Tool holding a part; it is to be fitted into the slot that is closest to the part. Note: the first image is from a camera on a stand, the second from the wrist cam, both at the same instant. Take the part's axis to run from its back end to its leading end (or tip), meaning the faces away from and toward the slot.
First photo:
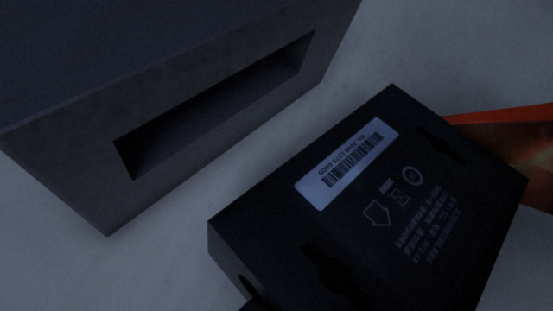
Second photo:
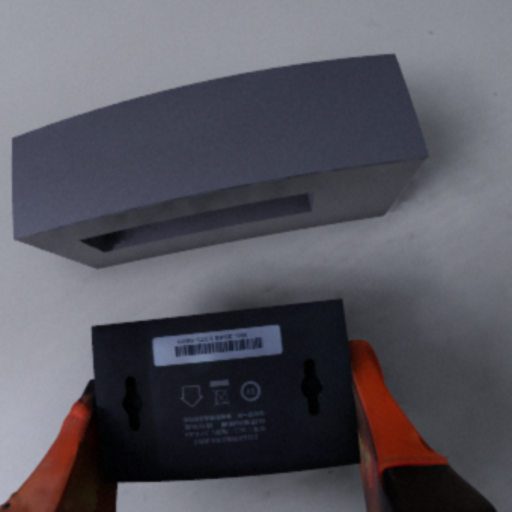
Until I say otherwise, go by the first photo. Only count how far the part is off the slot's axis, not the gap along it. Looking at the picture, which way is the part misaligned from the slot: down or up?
Up
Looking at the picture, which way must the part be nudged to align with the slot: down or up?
Down
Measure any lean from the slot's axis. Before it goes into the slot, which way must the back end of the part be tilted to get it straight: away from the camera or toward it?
The back end must be tilted 6° away from the camera.
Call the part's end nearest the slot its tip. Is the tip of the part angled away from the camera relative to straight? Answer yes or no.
yes
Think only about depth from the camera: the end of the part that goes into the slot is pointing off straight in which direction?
Away from the camera
